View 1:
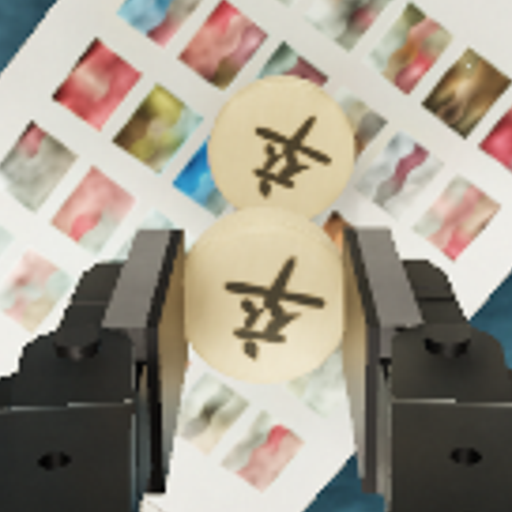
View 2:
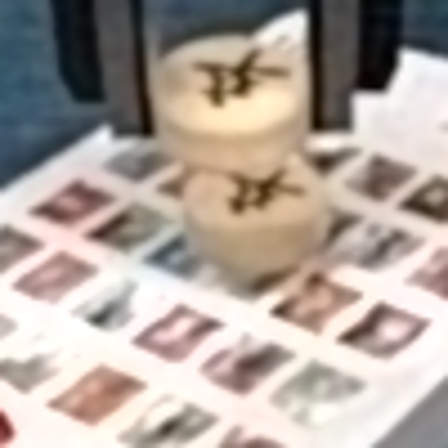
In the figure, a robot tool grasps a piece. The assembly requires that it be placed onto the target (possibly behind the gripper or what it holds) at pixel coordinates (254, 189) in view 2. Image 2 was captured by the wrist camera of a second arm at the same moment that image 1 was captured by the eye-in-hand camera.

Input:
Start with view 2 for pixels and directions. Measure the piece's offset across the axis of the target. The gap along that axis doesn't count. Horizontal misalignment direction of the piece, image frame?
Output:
left

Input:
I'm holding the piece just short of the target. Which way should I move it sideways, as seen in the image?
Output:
Right.

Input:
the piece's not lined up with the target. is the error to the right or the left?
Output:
to the left

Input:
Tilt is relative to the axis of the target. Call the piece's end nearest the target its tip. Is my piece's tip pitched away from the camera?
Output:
Yes.

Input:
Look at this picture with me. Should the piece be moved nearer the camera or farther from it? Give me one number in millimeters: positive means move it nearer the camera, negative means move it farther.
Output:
-16.7 mm

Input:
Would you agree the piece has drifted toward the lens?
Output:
Yes

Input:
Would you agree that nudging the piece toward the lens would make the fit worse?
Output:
Yes
